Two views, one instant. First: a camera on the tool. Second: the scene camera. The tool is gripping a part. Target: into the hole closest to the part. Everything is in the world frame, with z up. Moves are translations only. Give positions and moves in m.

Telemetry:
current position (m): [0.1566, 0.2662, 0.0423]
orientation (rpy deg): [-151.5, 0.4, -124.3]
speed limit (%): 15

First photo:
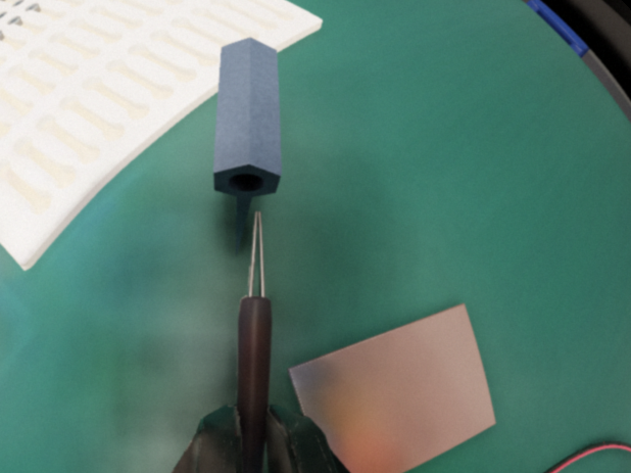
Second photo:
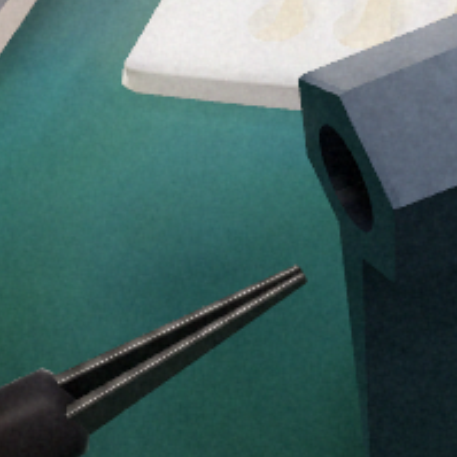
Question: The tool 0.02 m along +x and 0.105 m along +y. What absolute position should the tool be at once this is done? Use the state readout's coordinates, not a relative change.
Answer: [0.1766, 0.3712, 0.0423]

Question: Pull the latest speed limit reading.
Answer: 15%
